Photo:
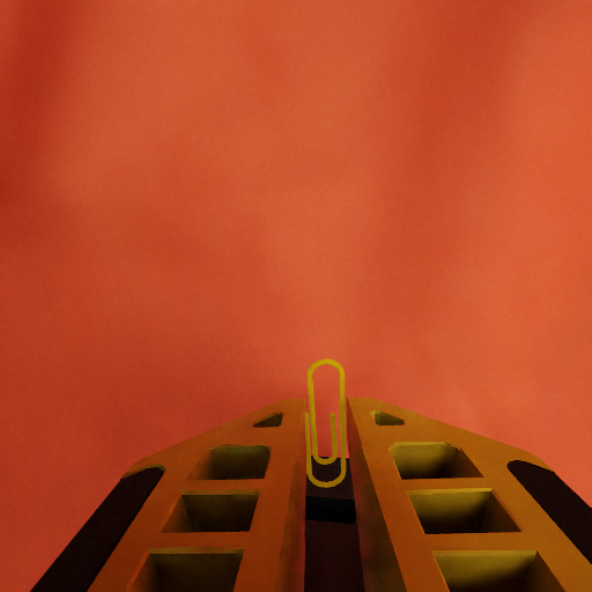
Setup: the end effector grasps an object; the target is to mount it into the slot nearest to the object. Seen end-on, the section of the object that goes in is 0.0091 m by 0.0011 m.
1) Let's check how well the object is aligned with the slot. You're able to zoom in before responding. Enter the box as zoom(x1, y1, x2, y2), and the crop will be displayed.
zoom(230, 320, 440, 530)
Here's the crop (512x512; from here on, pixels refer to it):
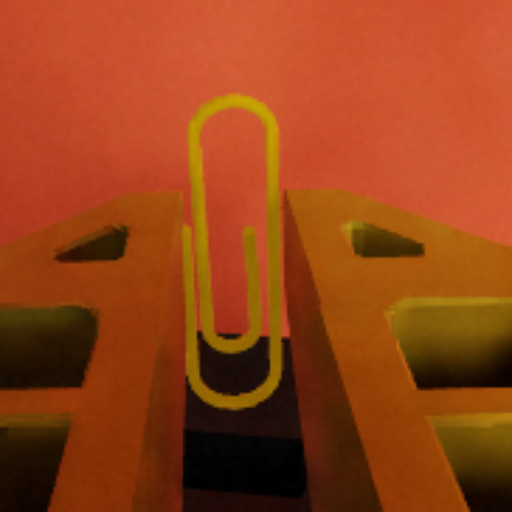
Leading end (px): (236, 407)
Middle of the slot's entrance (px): (239, 463)
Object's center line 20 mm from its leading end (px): (227, 240)
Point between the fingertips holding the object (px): (228, 233)
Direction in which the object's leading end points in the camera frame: [0.07, 0.91, 0.41]
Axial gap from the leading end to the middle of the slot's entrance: 12 mm
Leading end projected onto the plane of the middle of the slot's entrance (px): (240, 481)
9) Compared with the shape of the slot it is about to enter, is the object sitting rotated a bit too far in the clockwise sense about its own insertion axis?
No
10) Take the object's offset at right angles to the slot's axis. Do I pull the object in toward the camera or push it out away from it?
Push it out away from the camera, 2 mm.
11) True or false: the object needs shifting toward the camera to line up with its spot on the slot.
False
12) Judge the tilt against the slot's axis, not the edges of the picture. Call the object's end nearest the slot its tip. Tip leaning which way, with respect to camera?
Toward the camera.
